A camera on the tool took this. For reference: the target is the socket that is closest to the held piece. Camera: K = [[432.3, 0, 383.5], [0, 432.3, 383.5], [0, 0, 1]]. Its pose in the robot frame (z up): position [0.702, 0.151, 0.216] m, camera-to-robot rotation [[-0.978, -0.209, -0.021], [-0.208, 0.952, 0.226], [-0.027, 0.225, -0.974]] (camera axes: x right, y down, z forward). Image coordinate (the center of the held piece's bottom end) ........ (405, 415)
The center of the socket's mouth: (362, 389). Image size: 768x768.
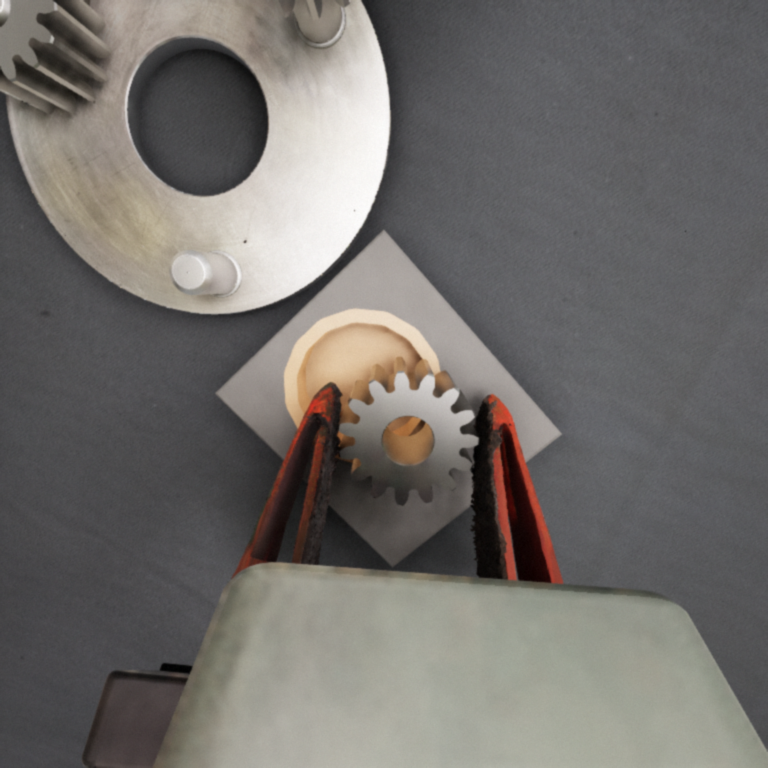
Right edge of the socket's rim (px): (429, 396)
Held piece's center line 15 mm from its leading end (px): (406, 429)
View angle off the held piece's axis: 18°
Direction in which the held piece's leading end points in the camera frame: [0.02, -0.23, 0.97]
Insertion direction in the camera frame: [0.03, -0.23, 0.97]

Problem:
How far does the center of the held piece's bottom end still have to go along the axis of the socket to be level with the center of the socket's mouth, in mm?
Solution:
Can't tell exactly from nearly end-on: about 0 to 16 mm. A side view would settle it.
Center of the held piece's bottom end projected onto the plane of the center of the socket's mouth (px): (405, 413)

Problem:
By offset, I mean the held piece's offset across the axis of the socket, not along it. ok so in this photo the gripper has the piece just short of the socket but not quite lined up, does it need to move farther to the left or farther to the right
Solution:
farther to the left

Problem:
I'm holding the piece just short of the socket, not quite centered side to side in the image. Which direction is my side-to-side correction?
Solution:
Leftward.

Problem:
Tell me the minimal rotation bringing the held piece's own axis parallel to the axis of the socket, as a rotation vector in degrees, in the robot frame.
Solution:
[0, 1, 0]

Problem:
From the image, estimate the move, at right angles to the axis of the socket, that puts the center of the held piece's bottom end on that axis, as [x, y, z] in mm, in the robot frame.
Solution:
[16.6, -5.5, 0.0]

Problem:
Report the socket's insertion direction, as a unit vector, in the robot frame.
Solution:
[0.00, 0.00, -1.00]

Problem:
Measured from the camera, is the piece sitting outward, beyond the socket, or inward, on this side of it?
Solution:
Outward

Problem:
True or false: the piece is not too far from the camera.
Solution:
False

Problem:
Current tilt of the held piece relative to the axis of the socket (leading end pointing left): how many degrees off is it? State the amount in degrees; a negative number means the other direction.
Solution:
1

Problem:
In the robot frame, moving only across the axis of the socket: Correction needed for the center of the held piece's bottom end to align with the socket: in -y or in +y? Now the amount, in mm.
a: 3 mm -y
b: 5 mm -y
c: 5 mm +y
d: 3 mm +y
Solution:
b
